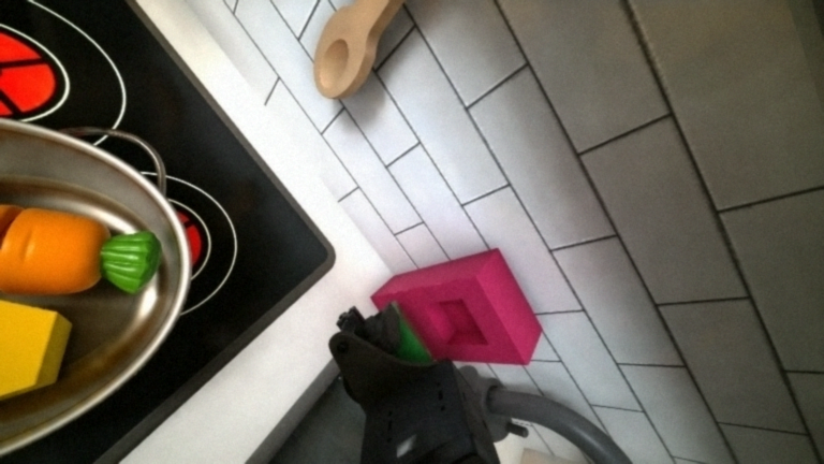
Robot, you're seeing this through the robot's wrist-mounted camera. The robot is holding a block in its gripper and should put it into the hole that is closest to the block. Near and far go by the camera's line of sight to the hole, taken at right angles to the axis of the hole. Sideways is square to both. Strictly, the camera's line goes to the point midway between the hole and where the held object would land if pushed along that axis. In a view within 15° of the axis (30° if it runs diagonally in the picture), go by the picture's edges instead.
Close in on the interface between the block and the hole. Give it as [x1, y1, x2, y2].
[350, 240, 520, 410]
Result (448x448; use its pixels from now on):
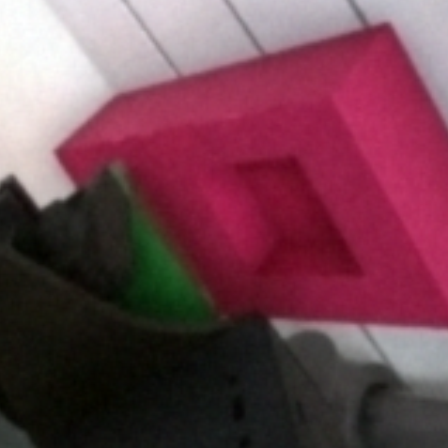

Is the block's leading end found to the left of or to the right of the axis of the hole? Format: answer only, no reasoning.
Left

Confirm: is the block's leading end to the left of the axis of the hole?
Yes

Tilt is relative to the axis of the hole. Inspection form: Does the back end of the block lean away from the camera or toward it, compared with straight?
The back end leans 35.5° away from the camera.

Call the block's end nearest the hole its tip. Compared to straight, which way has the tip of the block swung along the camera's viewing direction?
Toward the camera

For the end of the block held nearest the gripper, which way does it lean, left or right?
left

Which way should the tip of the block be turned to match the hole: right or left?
Left

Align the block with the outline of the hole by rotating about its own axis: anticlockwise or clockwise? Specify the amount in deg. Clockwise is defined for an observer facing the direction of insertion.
Anticlockwise, 0.5 deg

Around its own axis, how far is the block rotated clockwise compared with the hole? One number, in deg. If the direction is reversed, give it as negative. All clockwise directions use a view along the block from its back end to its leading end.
0.5

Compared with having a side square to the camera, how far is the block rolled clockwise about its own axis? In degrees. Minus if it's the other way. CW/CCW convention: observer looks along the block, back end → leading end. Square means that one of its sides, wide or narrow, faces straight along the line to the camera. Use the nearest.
25.4

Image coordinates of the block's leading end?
(167, 236)

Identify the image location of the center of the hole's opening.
(272, 220)

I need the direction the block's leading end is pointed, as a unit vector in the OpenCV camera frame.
[0.80, -0.59, 0.10]

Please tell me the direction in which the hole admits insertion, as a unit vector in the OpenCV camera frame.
[0.57, -0.45, 0.69]

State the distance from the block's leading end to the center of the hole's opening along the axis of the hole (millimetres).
22.8 mm

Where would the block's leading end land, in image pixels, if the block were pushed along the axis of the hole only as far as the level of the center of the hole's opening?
(214, 181)
